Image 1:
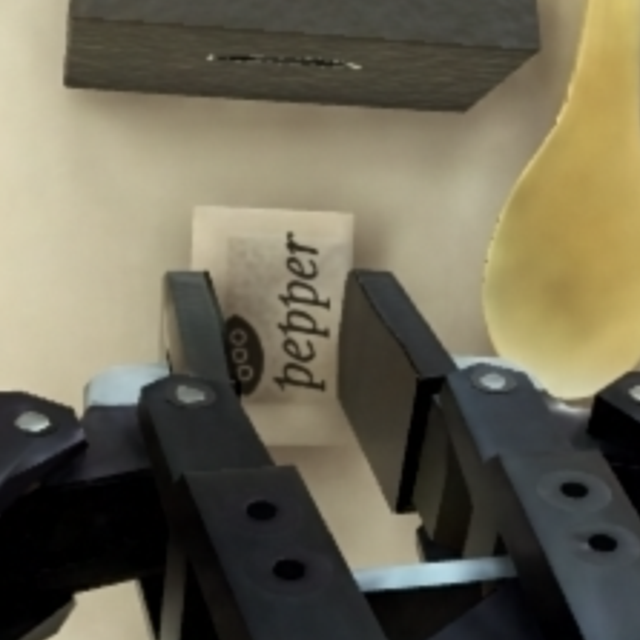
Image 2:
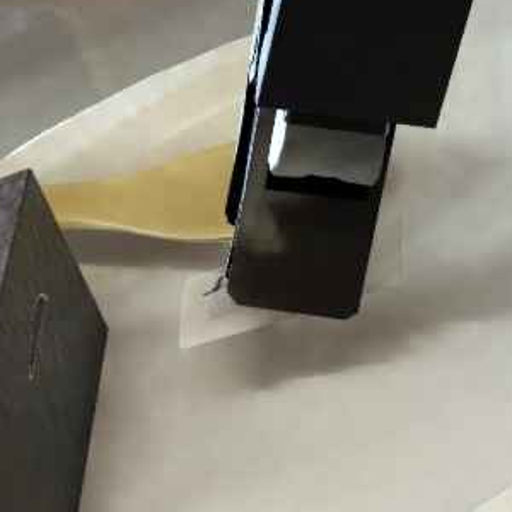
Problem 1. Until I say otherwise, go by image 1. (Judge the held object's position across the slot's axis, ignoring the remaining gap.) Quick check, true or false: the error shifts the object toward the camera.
False

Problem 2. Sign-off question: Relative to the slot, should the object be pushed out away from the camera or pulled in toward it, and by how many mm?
In toward the camera, 6 mm

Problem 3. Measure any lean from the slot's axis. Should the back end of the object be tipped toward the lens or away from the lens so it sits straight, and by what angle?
Toward the lens, 3°

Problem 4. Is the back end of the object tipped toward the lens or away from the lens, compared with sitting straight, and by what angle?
Away from the lens, 3°
